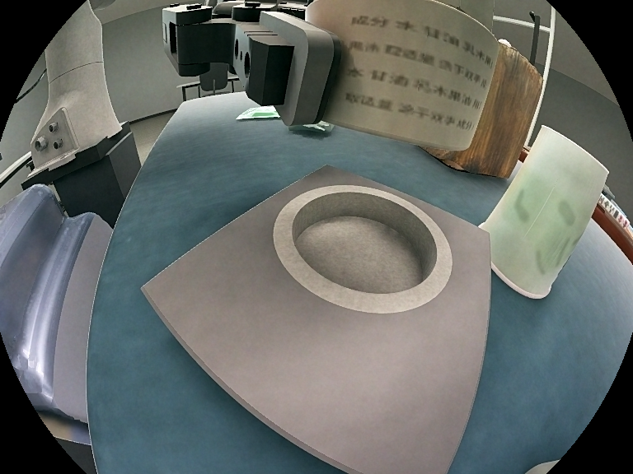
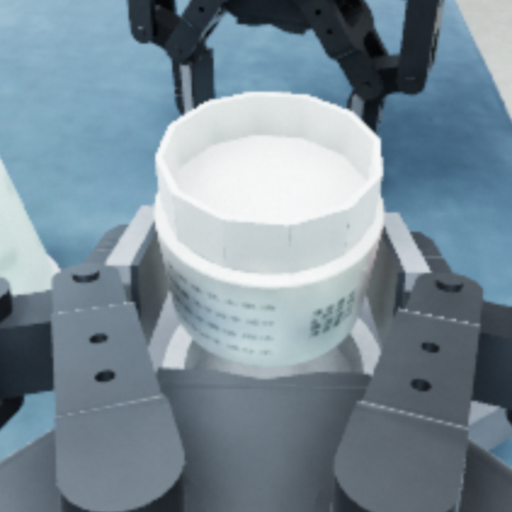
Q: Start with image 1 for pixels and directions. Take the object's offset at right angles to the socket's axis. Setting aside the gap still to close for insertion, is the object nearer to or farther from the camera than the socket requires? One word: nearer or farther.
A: farther
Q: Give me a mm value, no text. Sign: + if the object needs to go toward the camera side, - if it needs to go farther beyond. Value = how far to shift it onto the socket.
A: 4.7
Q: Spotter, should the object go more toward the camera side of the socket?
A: Yes
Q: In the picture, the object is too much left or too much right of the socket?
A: Too much left
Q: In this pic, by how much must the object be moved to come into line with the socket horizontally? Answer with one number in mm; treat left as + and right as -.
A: -1.5 mm
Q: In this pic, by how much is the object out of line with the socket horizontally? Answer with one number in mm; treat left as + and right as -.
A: +1.5 mm
